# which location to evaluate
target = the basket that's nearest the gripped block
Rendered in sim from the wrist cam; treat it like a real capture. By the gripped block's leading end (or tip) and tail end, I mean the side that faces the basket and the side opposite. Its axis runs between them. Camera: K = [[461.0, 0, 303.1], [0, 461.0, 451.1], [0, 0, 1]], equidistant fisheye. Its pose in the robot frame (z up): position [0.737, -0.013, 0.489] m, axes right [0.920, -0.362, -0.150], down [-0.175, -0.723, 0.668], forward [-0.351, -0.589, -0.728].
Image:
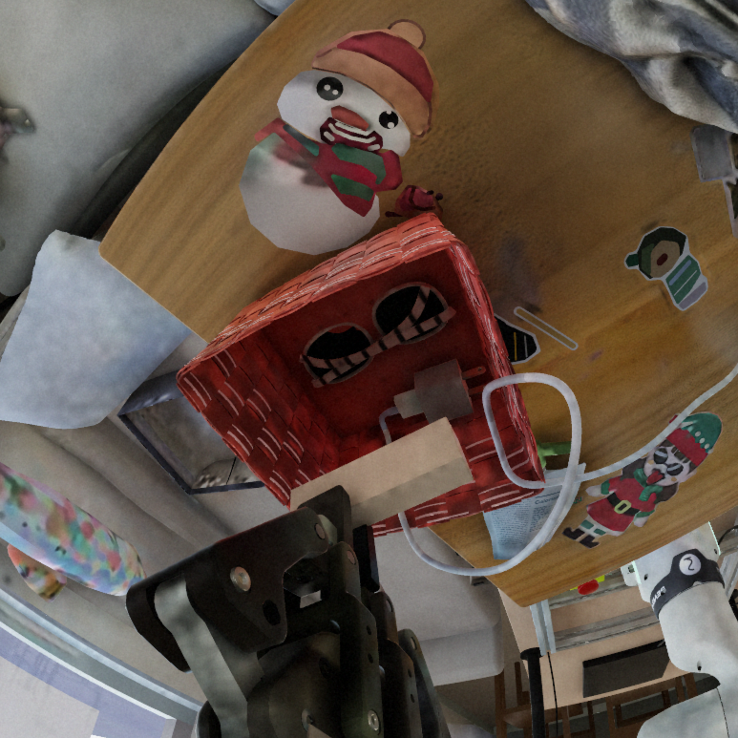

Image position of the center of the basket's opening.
(374, 425)

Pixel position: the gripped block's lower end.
(372, 465)

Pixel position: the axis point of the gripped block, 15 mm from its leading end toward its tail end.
(376, 490)

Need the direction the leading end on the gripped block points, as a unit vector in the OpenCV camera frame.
[-0.01, -0.65, 0.76]

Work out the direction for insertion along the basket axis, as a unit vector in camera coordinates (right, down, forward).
[0.15, -0.67, 0.73]

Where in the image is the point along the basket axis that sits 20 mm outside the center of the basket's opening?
(372, 455)

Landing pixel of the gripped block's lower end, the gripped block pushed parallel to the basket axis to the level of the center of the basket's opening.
(374, 440)

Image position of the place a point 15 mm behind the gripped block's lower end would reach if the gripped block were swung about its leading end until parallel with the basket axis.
(371, 491)

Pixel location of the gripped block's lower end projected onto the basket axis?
(373, 449)

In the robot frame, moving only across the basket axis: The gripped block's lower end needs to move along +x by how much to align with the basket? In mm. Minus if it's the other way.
2.7

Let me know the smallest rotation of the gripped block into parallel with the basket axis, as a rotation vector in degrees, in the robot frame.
[-2, -9, 0]

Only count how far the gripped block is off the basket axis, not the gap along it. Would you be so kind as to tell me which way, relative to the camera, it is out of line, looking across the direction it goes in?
Away from the camera

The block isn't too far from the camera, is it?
Yes, it is.

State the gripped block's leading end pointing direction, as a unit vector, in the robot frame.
[-0.16, 0.03, -0.99]

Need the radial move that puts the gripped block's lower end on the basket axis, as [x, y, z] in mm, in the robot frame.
[2.7, 8.7, 0.0]
